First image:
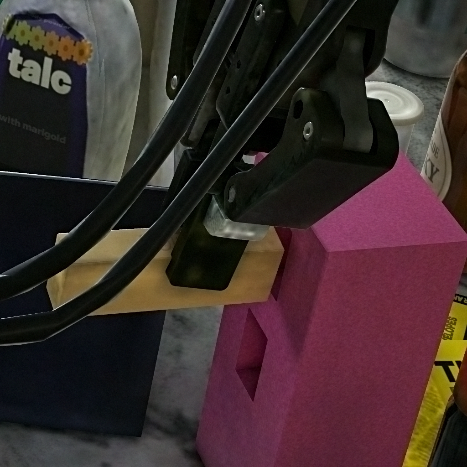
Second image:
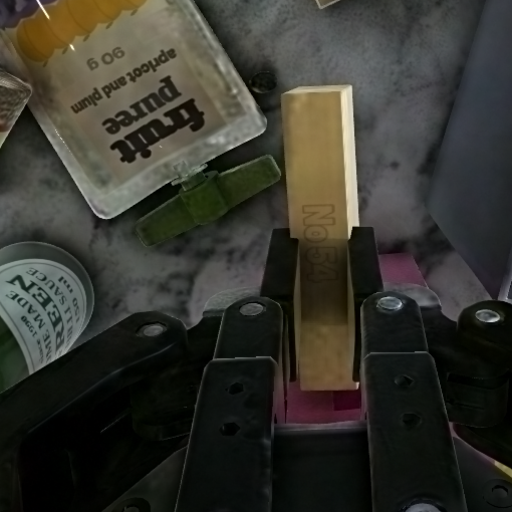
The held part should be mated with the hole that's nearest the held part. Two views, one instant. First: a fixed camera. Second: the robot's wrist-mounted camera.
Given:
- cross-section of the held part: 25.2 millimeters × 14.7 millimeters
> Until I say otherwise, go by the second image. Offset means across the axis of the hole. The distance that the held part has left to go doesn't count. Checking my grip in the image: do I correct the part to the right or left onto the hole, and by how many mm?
Right, 8.0 mm
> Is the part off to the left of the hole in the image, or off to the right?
It's off to the left.
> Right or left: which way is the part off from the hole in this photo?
It's off to the left.
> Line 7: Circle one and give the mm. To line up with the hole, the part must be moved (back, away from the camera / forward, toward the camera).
Back, away from the camera, 2.7 mm
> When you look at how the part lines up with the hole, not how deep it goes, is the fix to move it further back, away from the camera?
Yes
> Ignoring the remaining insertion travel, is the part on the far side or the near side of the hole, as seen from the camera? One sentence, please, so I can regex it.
It is on the near side.
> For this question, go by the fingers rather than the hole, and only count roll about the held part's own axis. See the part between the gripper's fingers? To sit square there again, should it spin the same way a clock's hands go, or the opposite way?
It should spin the opposite way to a clock's hands, by 8°.
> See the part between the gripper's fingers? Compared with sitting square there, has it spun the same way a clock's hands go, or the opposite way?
It has spun the same way as a clock's hands, by 8°.
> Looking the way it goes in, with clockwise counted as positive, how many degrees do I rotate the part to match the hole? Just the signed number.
-9
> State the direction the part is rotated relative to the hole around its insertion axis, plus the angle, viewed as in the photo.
clockwise, 9°
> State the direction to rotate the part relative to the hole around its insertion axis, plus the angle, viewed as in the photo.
counterclockwise, 9°
